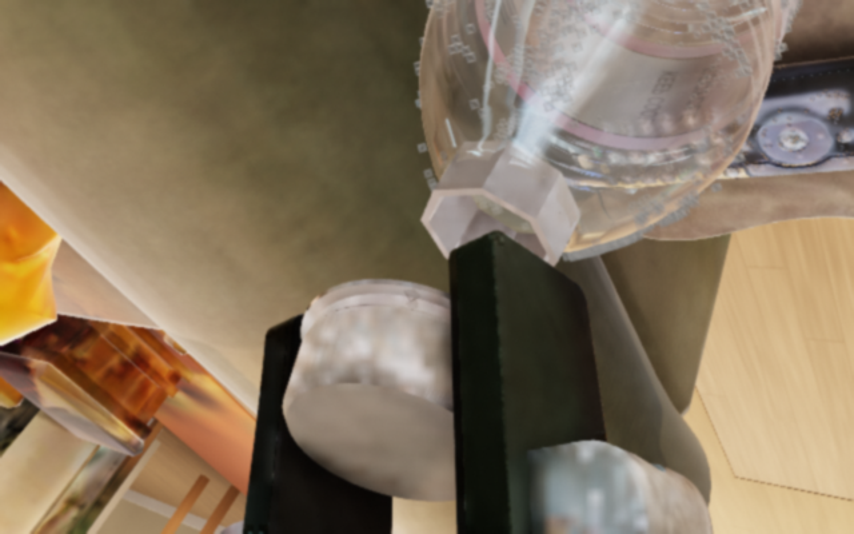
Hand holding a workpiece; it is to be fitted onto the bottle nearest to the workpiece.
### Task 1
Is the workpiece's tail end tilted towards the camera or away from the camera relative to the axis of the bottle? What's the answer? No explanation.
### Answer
towards

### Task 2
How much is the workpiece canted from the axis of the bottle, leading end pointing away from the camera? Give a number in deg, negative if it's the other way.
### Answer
+11

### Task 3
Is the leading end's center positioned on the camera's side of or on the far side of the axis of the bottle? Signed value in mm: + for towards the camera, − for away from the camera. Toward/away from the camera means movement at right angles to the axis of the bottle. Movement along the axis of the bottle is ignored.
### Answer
+13

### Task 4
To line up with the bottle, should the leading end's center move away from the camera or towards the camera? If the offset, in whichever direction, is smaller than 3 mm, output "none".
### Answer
away

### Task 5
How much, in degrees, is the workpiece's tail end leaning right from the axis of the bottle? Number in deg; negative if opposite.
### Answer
+10
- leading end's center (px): x=411, y=354
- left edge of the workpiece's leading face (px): x=304, y=312
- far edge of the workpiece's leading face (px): x=385, y=407
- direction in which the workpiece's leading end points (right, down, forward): [0.24, -0.72, 0.65]
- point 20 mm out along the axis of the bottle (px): x=433, y=333

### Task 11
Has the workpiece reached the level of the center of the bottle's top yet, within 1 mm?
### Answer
no
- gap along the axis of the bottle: 31 mm
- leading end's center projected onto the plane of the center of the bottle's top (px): x=504, y=194
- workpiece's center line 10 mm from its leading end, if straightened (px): x=375, y=417
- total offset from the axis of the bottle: 13 mm
